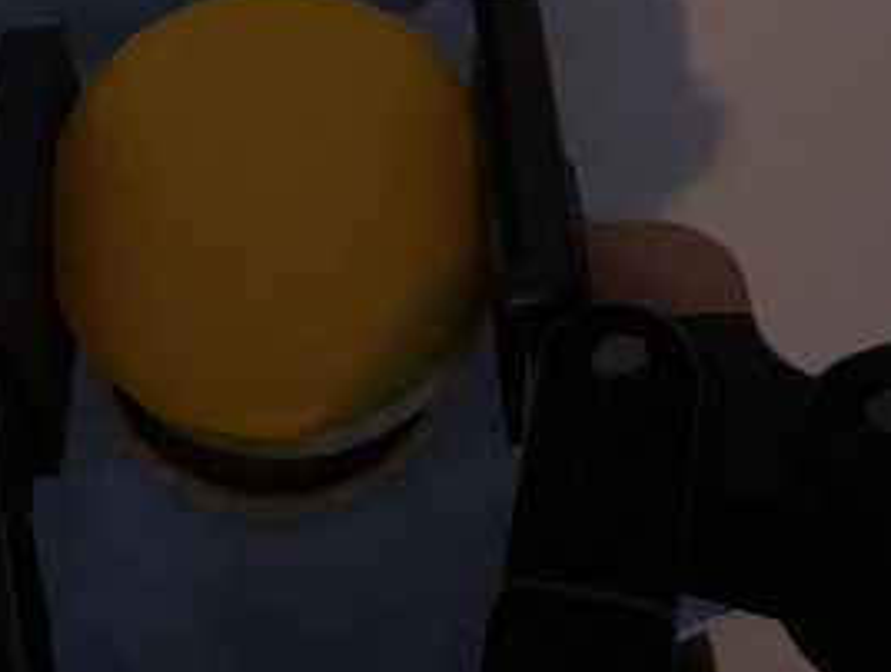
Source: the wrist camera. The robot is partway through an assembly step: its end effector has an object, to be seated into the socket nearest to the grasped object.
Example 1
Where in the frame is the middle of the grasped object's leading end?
[285, 240]
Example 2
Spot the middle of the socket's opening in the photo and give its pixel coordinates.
[274, 315]
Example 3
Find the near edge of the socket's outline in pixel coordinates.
[284, 496]
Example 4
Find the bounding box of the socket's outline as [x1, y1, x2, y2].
[98, 152, 451, 496]
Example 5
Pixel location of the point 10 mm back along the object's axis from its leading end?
[276, 214]
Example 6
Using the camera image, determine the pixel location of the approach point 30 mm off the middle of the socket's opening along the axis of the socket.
[268, 230]
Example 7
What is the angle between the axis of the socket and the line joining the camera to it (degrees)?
17
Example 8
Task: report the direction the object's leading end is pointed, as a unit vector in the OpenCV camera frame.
[0.08, 0.39, 0.92]
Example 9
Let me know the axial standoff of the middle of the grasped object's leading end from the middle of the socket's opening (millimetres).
40.8
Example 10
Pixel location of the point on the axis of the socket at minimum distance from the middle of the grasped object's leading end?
[265, 193]
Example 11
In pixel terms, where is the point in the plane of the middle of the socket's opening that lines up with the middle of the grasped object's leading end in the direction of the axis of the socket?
[290, 356]
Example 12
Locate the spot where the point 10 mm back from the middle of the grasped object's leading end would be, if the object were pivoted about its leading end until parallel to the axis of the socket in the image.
[284, 204]
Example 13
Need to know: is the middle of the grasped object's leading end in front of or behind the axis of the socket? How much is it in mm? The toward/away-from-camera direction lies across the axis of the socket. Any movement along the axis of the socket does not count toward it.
5.1 mm in front
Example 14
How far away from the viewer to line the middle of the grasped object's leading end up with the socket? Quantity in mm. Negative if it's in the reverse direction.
+5.1
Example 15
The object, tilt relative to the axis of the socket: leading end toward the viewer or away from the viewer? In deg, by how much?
5 degrees away
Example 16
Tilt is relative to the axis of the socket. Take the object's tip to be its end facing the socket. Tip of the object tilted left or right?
Right
